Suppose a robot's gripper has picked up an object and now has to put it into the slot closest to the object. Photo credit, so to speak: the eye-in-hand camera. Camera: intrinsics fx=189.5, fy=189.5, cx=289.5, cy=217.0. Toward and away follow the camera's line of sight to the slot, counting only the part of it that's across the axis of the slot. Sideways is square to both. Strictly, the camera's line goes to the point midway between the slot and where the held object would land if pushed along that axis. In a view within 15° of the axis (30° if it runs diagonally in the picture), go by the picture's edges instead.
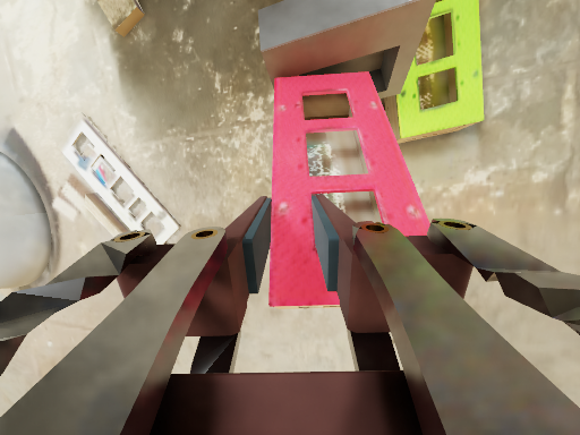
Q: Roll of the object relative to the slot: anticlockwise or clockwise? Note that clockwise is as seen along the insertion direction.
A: Clockwise

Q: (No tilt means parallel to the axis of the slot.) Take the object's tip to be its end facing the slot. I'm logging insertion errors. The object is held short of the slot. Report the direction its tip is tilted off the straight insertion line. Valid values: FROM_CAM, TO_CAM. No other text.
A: FROM_CAM

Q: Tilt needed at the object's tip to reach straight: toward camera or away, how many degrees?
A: Toward, 12°

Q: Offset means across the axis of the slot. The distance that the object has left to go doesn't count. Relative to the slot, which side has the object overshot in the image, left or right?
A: Left

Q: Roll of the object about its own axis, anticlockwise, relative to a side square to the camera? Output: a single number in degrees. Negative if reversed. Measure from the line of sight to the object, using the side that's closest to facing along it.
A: -14

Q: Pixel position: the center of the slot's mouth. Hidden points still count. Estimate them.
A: (345, 83)

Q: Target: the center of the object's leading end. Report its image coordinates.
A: (319, 97)

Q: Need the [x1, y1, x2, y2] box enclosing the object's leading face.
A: [274, 71, 368, 119]

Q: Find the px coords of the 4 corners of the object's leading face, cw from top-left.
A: (274, 77), (368, 71), (356, 114), (279, 119)

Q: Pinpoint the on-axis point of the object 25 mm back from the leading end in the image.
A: (321, 114)

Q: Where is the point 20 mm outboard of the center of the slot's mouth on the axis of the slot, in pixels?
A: (348, 100)

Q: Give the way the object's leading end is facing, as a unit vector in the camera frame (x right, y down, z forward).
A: [-0.02, -0.89, 0.46]

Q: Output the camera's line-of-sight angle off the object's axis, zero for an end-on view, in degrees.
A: 31

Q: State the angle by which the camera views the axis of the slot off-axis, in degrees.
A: 43

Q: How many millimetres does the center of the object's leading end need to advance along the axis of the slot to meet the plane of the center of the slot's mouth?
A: 6.6 mm

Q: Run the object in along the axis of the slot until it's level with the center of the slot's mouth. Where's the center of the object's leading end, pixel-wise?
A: (318, 92)
